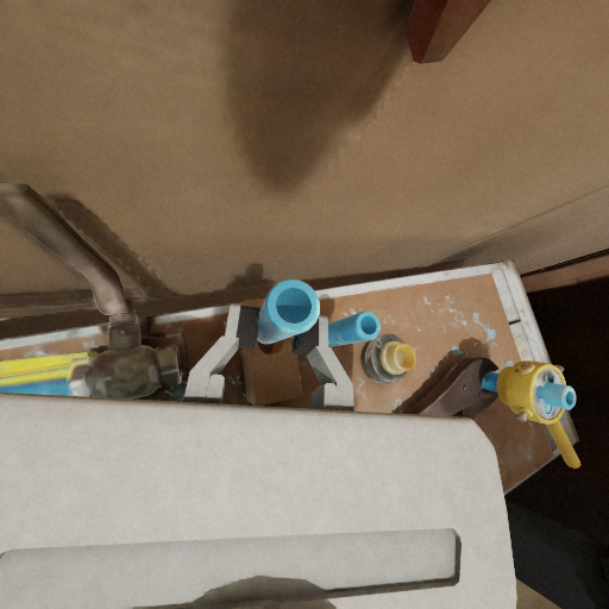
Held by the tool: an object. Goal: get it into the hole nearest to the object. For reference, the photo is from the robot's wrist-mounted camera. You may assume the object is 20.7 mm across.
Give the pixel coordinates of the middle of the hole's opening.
(271, 340)
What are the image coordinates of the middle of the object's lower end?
(267, 329)
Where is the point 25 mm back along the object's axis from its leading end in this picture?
(271, 325)
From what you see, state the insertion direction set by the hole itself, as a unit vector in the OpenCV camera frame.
[-0.36, 0.22, 0.91]
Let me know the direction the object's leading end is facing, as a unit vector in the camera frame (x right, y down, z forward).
[-0.23, 0.18, 0.96]
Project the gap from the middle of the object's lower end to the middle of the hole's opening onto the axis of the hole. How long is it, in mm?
Hard to tell at this size: about 17 to 40 mm. A closer look would help.
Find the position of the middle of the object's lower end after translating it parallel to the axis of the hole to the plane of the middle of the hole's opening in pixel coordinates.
(260, 333)
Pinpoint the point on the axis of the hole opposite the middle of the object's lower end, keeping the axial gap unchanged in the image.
(279, 337)
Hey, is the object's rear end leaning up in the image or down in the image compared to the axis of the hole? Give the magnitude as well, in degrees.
3° down
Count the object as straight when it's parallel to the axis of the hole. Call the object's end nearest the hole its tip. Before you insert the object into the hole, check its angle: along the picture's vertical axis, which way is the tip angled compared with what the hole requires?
Up
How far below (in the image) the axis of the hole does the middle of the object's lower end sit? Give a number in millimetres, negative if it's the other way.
-5.6
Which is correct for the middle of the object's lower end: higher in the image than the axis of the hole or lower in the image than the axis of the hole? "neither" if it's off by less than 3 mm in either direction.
Higher
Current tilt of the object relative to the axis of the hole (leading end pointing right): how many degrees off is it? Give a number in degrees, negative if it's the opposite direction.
8
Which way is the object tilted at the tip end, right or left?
Right
